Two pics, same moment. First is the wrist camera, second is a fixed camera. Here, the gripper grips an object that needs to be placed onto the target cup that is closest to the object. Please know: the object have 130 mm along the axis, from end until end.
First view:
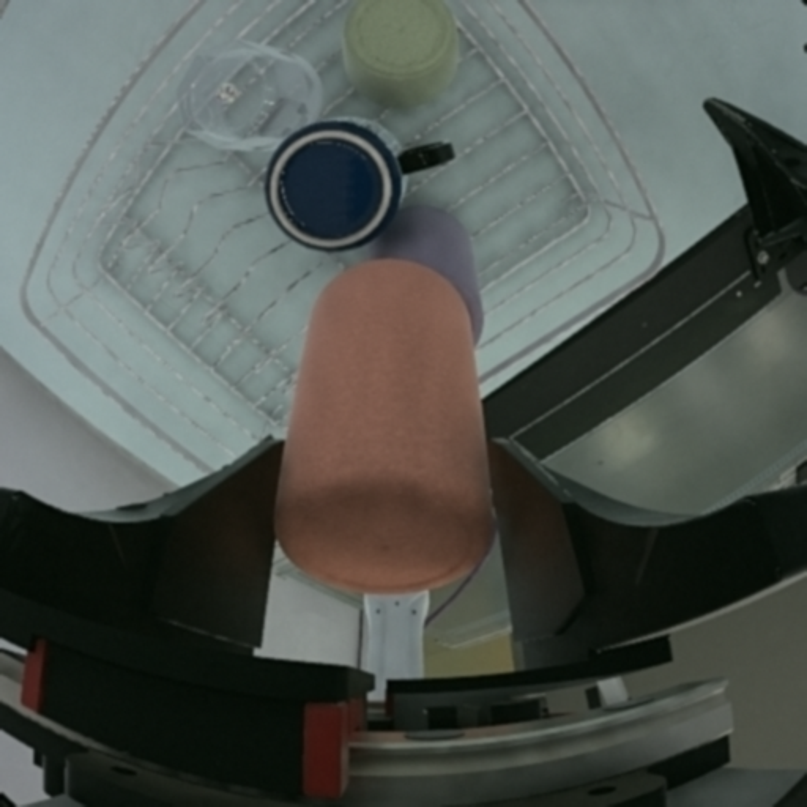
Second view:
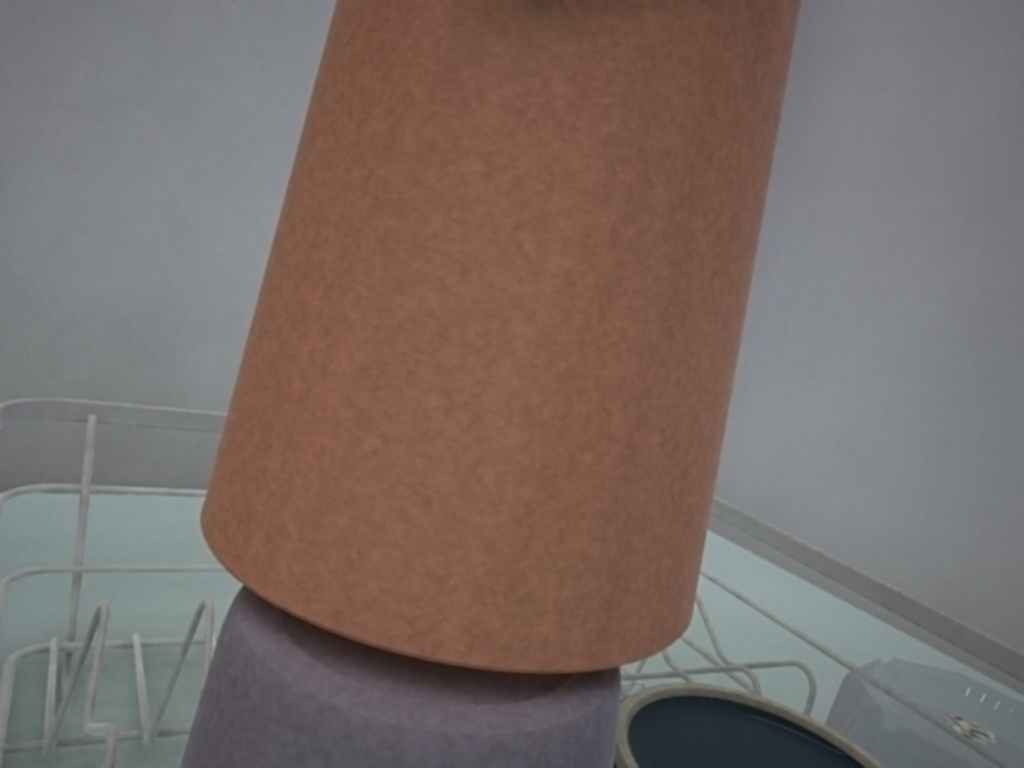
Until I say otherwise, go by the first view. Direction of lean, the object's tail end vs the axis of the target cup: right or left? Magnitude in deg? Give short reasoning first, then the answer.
Leading end at (389, 336)
50 mm back along its center line: (387, 390)
If it were straight, that would be at (386, 391)
The difference has a component of 1.3 px right
At about 2.3 px/mm, that's 1.3 / 2.3 = 0.6 mm
Its tail end leans asin(0.6 / 50) = 1° that way, so its leading end points left
Answer: right, 1°

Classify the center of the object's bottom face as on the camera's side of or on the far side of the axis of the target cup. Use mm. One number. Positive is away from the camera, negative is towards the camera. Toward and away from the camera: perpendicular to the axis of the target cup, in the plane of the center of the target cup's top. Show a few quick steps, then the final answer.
The first view: leading end at (389, 336), target cup at (428, 327)
The second view: leading end at (454, 540), target cup at (434, 612)
Let g be the gap along the axis, d the offset away from the first view's camera, and s the offset to the right in the first view
s ≈ -21.2 mm
In the first view it looks 2.3 mm out along the axis: 0.46 g + 0.88 d + 0.09 s = 2.3
In the second view it looks 13.0 mm out along the axis: 0.9 g + 0.07 d - 0.42 s = 13.0
Solving: g = 4.4 mm, d = 2.5 mm
Answer: +2.5

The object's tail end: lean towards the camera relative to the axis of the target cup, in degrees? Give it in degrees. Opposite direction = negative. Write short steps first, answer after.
If it were straight, the object would be seen about 28° from end-on
It's seen about 28° from end-on
Its tail end leans 28 - 28 = 0°
Answer: 0
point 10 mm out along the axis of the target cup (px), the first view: (429, 336)
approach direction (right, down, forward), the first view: [0.00, -0.61, 0.79]
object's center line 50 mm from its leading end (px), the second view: (513, 270)
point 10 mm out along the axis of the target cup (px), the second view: (447, 552)
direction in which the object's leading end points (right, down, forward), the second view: [-0.22, 0.96, 0.15]
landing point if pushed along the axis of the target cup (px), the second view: (449, 562)
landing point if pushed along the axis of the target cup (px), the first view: (389, 333)
